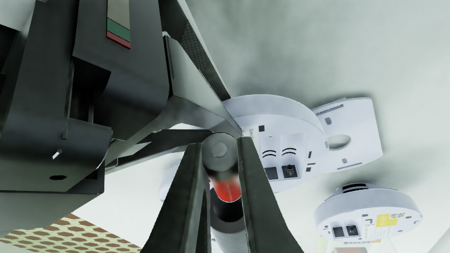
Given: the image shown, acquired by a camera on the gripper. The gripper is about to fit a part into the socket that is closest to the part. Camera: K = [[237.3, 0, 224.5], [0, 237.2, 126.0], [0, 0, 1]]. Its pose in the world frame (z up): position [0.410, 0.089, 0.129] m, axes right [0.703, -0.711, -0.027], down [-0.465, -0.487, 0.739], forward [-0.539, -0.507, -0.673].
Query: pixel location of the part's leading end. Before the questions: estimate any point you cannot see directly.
(229, 188)
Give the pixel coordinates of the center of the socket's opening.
(230, 204)
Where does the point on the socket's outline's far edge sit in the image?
(226, 189)
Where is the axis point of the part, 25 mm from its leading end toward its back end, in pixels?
(225, 173)
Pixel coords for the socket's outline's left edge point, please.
(213, 209)
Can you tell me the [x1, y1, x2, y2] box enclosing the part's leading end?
[215, 175, 243, 202]
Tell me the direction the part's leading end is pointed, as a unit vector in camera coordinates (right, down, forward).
[0.08, 0.48, 0.87]
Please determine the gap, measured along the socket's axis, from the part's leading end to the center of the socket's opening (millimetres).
8.4
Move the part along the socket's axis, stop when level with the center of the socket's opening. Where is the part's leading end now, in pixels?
(231, 196)
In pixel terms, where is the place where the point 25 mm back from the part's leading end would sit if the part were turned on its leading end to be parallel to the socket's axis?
(222, 160)
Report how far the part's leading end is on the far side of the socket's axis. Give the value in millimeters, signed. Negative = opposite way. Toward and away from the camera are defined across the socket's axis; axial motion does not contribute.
+4.6
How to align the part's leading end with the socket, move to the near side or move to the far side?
Near side
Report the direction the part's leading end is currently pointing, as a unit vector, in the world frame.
[-0.63, -0.74, -0.23]
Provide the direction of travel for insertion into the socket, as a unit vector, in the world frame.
[-0.62, -0.79, 0.00]
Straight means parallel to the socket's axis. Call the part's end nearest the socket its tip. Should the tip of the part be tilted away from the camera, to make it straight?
No
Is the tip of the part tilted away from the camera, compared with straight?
Yes
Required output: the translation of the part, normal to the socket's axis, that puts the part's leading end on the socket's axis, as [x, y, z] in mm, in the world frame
[-0.3, 0.3, 4.8]
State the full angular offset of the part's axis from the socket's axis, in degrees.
14
